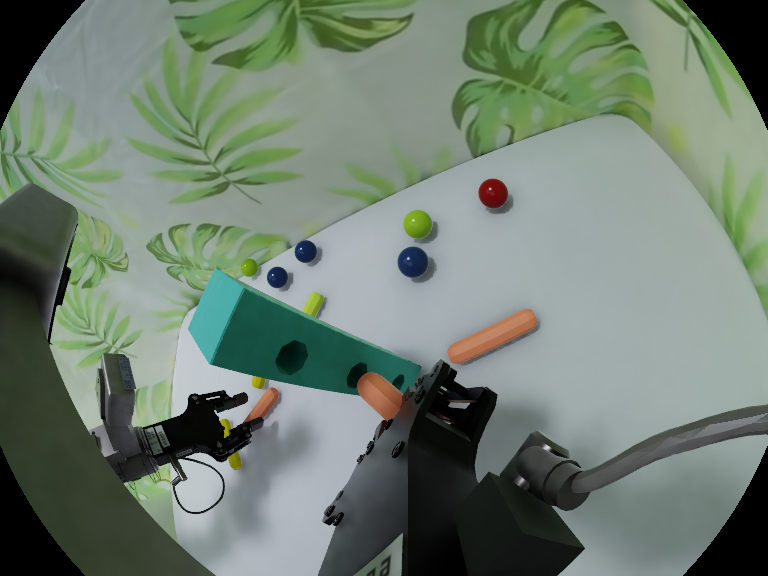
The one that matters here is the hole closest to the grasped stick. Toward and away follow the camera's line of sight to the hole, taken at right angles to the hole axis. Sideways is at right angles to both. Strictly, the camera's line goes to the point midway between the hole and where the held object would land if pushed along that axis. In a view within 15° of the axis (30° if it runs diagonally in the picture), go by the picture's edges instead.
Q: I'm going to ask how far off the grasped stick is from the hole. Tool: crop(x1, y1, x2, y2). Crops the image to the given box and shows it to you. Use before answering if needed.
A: crop(330, 320, 430, 420)
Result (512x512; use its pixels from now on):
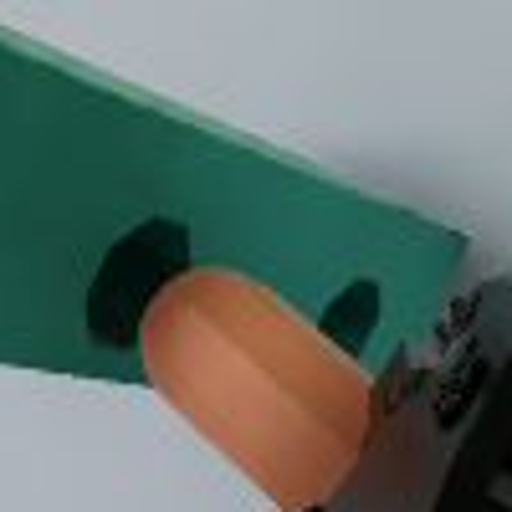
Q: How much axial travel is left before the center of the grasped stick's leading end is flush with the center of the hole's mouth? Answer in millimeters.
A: 8.2 mm
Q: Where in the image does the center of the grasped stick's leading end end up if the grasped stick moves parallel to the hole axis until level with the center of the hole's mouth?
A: [133, 280]
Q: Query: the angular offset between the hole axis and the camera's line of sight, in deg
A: 55.9°
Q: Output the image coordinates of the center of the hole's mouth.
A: [139, 285]
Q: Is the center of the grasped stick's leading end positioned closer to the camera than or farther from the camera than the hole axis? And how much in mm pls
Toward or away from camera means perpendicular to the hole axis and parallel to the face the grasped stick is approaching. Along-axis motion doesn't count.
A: Closer, 2.0 mm
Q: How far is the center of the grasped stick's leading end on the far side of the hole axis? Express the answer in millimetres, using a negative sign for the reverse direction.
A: -2.0
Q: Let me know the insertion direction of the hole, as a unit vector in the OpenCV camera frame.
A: [-0.76, -0.26, 0.60]
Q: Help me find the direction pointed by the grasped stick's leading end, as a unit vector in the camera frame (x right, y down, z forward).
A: [-0.68, -0.43, 0.59]
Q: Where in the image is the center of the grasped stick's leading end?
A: [177, 307]
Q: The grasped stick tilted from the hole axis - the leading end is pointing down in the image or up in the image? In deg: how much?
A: Up, 10.3°
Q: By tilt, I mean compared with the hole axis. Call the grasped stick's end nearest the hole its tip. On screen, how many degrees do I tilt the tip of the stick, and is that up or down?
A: 10.3°, down
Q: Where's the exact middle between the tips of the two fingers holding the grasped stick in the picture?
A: [380, 477]
